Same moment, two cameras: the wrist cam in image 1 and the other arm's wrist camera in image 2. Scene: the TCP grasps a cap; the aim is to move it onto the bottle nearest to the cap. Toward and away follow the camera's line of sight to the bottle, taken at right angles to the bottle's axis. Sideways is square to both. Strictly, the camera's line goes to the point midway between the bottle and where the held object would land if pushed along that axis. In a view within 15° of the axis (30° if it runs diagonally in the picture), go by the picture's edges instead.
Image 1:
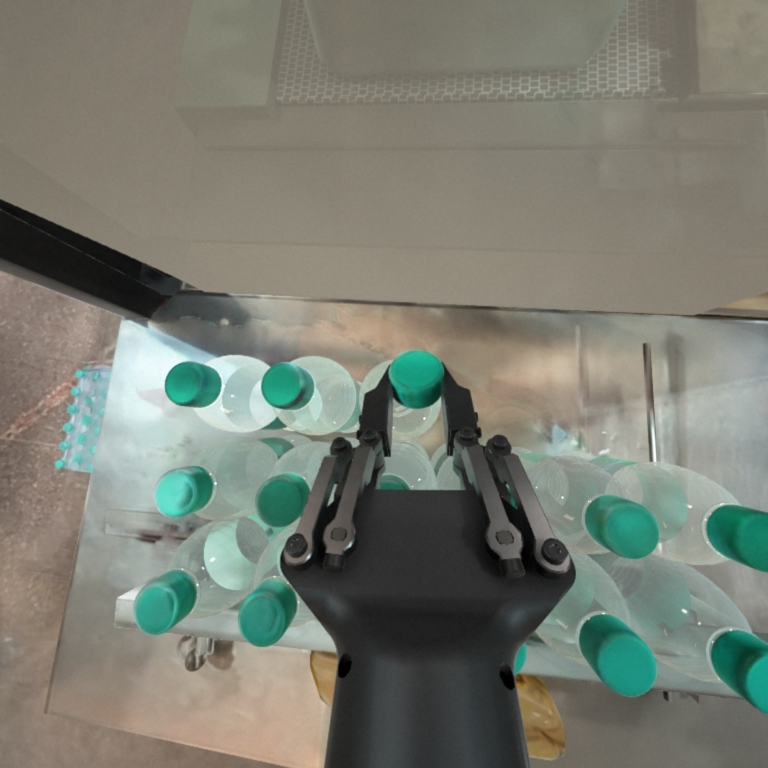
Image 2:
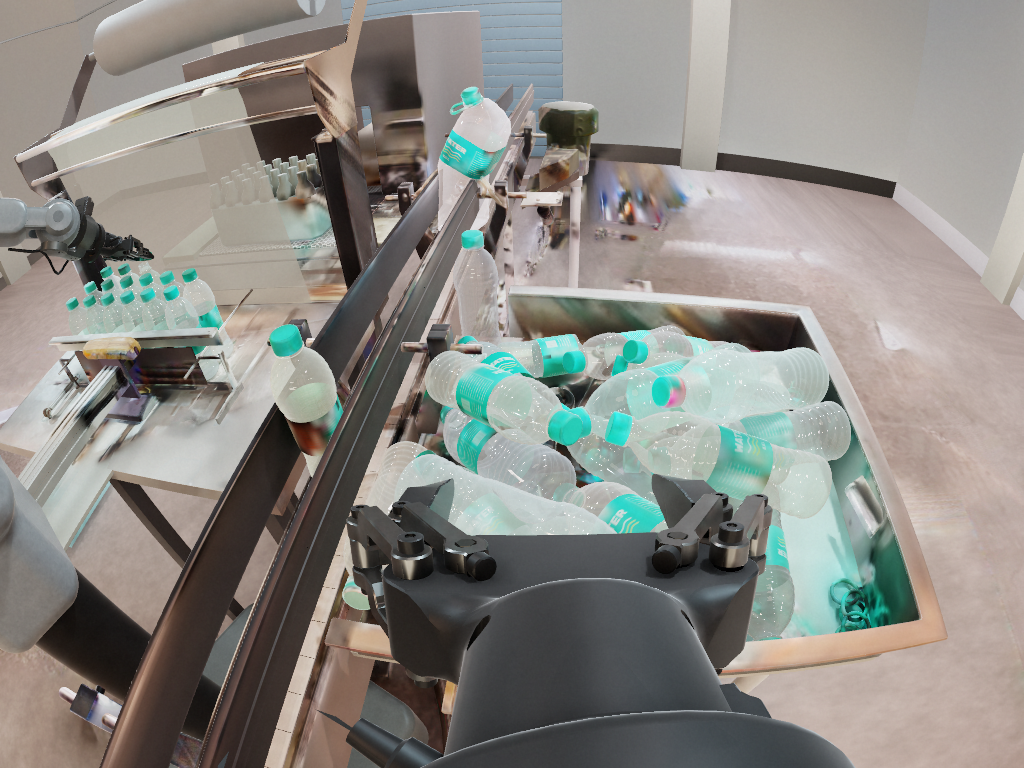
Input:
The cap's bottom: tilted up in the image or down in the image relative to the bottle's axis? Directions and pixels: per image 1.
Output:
Down
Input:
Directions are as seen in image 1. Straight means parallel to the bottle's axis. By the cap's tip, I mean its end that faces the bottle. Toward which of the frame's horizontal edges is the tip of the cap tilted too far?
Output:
Toward the bottom edge
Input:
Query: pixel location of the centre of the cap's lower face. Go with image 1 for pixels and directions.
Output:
(416, 387)
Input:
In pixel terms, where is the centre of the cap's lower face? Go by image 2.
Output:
(145, 260)
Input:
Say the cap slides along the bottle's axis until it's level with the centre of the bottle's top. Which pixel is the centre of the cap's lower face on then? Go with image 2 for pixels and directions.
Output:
(147, 263)
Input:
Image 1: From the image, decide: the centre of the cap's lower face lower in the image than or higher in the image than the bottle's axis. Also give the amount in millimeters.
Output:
0 mm
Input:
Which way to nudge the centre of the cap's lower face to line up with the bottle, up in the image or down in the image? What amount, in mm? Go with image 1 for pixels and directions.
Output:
0 mm
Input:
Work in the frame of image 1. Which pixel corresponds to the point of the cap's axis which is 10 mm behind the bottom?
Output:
(416, 377)
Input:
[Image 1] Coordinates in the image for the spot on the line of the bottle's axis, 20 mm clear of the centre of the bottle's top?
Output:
(392, 386)
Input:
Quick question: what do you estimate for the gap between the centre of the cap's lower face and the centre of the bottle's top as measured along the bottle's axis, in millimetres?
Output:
9
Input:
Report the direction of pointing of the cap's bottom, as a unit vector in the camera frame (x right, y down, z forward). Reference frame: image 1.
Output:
[0.11, 0.62, 0.78]
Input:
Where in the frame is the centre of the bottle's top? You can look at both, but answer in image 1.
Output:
(394, 390)
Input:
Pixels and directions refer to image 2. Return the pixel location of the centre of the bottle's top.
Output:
(143, 264)
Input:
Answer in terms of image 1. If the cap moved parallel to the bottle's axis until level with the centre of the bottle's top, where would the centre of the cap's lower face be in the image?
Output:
(416, 389)
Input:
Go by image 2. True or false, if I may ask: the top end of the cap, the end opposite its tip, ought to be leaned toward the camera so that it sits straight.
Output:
True
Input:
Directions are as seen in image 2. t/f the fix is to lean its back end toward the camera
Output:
true
